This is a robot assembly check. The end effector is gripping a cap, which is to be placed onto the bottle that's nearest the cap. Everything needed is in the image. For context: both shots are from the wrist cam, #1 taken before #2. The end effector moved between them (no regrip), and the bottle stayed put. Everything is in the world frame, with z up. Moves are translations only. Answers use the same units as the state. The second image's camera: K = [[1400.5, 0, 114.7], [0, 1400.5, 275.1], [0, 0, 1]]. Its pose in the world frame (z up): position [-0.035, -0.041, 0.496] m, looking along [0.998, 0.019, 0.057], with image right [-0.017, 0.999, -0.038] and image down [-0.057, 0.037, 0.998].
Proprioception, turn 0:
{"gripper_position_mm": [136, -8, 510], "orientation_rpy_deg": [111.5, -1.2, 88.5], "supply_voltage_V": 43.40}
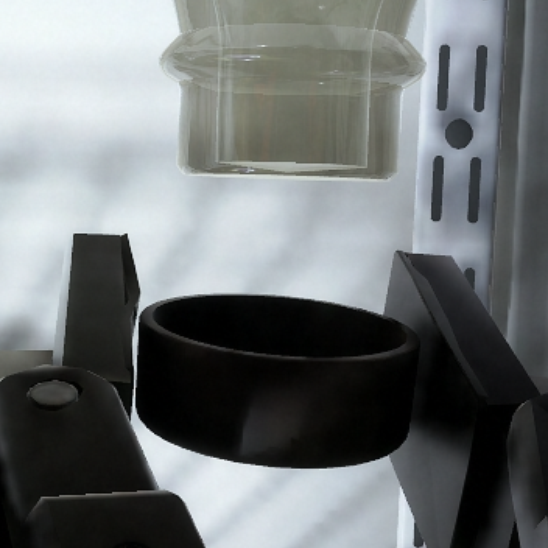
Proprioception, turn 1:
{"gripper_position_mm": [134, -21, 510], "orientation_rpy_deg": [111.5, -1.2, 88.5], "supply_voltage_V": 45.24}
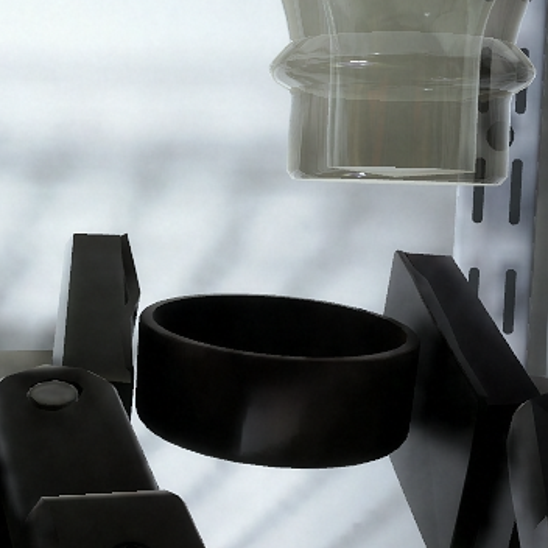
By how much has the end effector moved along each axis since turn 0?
[-2, -13, 0]
